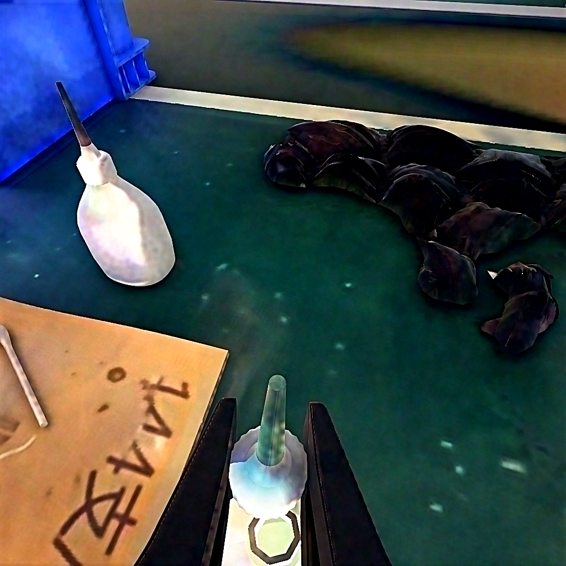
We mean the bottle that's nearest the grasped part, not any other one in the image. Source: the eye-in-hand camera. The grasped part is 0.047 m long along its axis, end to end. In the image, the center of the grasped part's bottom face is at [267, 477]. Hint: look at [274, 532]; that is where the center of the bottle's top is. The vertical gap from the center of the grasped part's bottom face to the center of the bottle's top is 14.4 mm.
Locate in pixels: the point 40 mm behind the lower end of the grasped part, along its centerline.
[274, 403]
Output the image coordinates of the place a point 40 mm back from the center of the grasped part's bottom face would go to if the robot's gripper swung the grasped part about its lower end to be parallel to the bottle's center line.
[247, 399]
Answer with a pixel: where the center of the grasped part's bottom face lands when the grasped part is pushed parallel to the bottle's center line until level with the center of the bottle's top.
[271, 493]
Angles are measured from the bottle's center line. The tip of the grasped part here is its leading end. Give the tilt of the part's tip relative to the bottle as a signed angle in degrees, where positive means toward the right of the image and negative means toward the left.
-5°
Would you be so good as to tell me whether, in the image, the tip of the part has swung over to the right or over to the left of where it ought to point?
It has swung 5° over to the left.
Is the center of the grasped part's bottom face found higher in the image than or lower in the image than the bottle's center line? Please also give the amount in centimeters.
higher, 0.8 cm
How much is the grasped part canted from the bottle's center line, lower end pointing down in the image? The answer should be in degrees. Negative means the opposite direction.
-1
